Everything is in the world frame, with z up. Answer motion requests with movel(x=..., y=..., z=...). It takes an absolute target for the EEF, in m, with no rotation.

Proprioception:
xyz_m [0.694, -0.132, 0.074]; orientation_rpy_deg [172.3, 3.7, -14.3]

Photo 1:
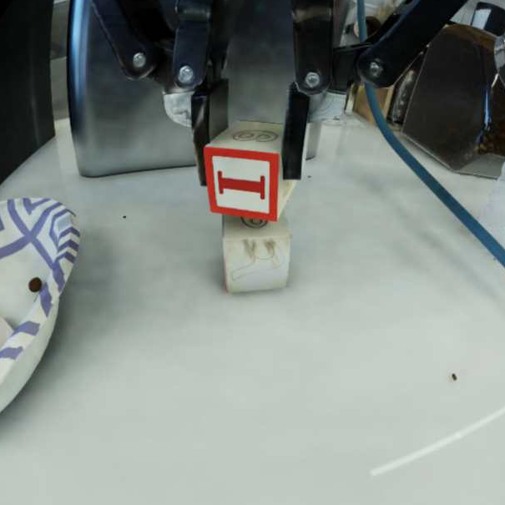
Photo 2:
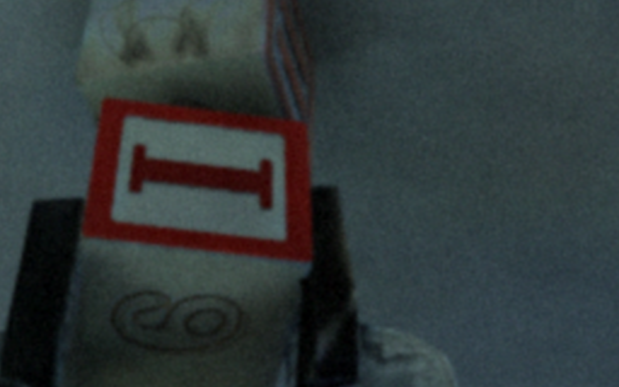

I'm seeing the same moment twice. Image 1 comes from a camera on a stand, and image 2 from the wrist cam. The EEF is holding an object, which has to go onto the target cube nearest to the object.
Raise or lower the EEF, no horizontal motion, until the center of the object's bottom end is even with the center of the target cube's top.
movel(x=0.694, y=-0.132, z=0.063)

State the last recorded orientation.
[172.3, 3.7, -14.3]
